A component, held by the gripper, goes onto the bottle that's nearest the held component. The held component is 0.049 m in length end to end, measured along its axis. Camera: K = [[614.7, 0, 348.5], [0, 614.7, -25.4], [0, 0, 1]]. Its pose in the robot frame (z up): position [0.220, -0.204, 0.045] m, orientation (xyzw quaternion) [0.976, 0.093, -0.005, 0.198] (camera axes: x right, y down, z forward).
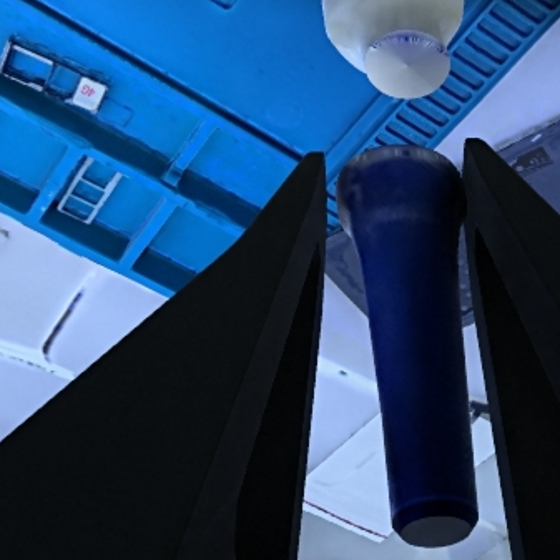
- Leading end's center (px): [398, 186]
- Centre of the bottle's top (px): [406, 65]
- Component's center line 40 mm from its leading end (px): [429, 442]
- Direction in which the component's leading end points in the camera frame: [-0.02, -0.48, 0.88]
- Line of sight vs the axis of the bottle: 31 deg
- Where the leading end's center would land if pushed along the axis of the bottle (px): [395, 108]
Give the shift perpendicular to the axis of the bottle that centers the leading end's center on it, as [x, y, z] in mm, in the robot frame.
[0.1, 10.7, 0.0]
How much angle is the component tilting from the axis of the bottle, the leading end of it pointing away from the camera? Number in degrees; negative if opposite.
-6
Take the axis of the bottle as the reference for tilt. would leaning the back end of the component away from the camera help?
no
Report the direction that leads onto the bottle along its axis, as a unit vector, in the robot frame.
[0.00, 0.00, -1.00]
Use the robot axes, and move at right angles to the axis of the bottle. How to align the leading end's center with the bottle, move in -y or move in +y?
+y
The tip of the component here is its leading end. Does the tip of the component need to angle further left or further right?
Further right
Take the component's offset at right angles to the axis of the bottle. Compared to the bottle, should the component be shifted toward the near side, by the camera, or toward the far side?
Toward the near side, 10.4 mm.
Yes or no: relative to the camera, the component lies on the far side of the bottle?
Yes
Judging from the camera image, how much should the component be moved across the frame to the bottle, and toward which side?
2.8 mm toward the right
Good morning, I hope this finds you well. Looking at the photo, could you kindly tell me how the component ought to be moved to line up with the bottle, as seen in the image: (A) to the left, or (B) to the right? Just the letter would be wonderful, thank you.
B
